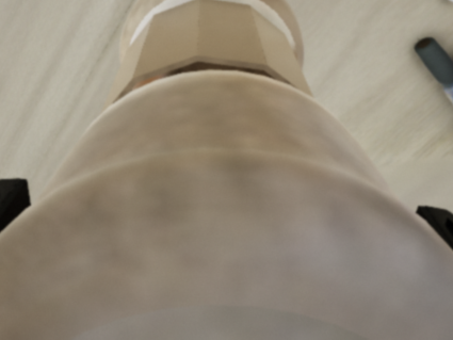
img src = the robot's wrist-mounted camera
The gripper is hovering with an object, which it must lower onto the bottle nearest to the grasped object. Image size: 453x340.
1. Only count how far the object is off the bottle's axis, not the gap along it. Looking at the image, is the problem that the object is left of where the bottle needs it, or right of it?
It's right of it.
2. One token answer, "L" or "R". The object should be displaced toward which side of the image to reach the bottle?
L
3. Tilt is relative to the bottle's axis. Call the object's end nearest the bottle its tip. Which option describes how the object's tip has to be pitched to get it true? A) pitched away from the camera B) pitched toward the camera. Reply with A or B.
B
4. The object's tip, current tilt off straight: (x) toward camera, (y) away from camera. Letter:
y
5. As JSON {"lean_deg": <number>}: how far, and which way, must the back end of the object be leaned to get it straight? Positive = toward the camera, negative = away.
{"lean_deg": -12}
